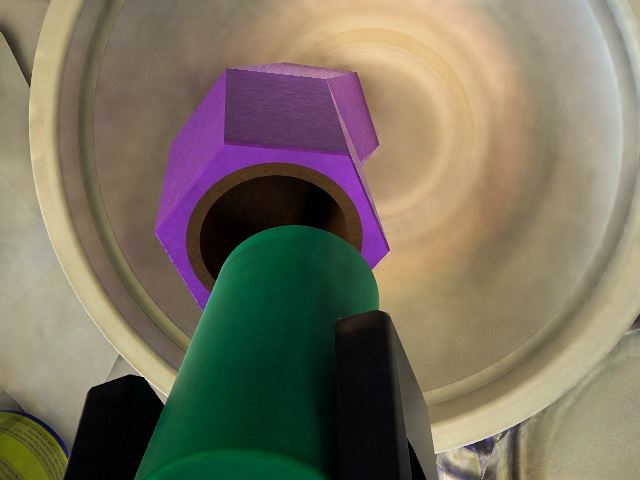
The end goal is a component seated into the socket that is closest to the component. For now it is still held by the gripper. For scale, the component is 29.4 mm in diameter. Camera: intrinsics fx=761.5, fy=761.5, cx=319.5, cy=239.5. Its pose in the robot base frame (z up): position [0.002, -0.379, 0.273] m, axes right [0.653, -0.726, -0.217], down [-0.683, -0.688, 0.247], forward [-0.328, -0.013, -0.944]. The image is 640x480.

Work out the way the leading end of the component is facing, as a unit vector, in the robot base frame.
[0.02, 0.22, -0.97]
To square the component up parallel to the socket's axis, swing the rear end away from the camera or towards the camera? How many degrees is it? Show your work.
Leading end at (297, 299)
30 mm back along its center line: (278, 398)
If it were straight, that would be at (311, 416)
The difference has a component of 18.7 px towards the camera
At about 5.17 px/mm, that's 18.7 / 5.17 = 3.6 mm
Its rear end leans asin(3.6 / 30) = 7° that way, so its leading end points away from the camera
=> 7° away
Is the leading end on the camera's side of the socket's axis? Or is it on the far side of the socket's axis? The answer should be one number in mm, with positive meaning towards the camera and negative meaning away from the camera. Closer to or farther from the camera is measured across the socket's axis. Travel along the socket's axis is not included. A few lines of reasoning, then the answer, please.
Leading end at (297, 299), socket at (275, 242)
Gap along the axis ≈ 19.9 mm
Pushed straight in, it lands at (290, 243)
Its miss has a component of 1.7 px away from the camera
Scale that way ≈ 4.25 px/mm
Offset = 1.7 / 4.25 = 0.4 mm
=> -0.4
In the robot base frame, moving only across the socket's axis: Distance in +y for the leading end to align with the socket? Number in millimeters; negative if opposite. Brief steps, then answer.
Move right ≈ -3.1 mm, along [0.70, -0.65, -0.29]
Move away from the camera ≈ -0.4 mm, along [-0.71, -0.64, -0.28]
y: -3.1 × -0.65 + -0.4 × -0.64 = 2.3 mm
=> +2.3
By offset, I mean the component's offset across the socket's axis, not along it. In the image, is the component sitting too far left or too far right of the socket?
Right
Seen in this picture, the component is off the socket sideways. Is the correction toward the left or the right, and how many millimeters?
Toward the left, 3.1 mm
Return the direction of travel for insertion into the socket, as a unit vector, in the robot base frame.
[0.00, 0.40, -0.91]
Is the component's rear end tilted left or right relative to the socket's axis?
Left
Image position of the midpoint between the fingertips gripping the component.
(260, 390)
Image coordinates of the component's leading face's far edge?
(302, 368)
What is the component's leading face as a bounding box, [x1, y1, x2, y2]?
[216, 224, 379, 368]
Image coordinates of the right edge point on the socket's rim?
(349, 235)
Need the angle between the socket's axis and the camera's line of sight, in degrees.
31
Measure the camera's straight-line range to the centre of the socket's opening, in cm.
15.4 cm
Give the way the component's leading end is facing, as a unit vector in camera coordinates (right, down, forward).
[0.06, -0.41, 0.91]
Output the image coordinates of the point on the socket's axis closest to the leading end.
(280, 299)
